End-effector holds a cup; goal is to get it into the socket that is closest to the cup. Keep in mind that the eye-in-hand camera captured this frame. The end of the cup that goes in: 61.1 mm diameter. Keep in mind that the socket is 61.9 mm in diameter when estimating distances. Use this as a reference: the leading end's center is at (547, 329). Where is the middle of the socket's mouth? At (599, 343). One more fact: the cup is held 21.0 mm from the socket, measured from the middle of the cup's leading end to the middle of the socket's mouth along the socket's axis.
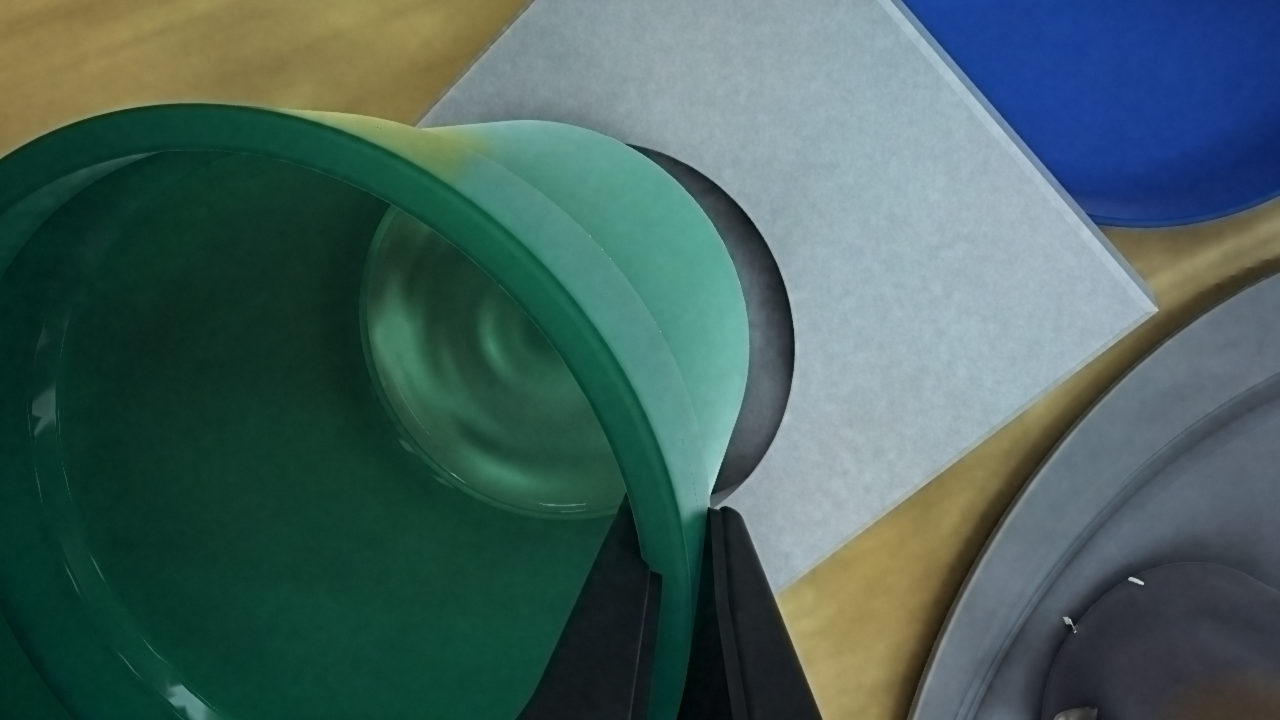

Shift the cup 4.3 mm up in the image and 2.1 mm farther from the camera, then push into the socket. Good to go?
Not yet. That move goes the wrong way. Tilt the cup's rear end 8.1 deg up in the image, pivoting on its leading end. Move the cup 4.3 mm down in the image and 2.1 mm farther from the camera. Then slide it straight in.

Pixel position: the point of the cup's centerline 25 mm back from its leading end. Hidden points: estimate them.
(482, 380)

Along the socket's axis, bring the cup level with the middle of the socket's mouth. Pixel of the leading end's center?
(602, 313)

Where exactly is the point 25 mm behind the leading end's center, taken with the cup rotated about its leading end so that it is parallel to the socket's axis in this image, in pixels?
(465, 355)
